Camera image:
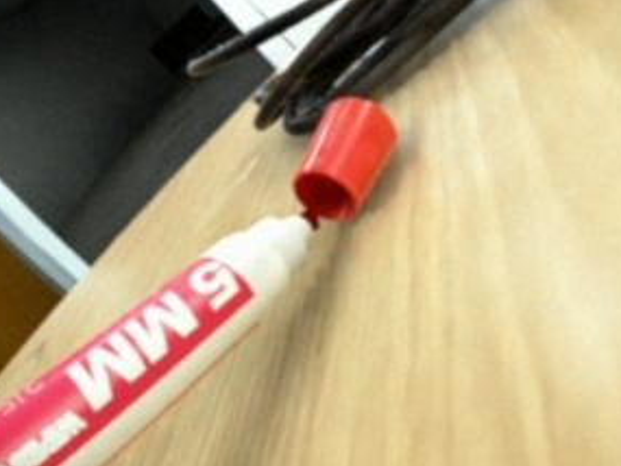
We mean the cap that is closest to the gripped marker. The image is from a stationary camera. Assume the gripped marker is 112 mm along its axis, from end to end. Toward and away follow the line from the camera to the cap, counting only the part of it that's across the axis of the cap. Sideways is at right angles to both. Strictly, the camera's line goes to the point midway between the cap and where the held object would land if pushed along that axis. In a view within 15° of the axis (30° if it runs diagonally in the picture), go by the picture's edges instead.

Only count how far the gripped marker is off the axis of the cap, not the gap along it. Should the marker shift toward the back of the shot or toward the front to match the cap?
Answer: Toward the front

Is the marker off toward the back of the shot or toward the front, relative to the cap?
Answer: Toward the back

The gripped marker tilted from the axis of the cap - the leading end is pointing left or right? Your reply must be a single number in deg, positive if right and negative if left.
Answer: 14

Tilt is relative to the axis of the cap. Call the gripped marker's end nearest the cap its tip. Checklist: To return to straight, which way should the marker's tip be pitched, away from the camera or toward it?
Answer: The tip should be pitched 6° toward the camera.

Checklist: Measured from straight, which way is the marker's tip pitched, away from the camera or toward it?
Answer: The tip is pitched 6° away from the camera.

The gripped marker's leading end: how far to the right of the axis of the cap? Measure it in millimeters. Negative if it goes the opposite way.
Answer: 0.0
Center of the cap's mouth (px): [323, 196]
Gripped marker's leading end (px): [314, 212]
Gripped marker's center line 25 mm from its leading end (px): [241, 276]
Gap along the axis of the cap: 1.7 mm
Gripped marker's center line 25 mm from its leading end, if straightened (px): [264, 301]
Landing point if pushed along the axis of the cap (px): [317, 207]
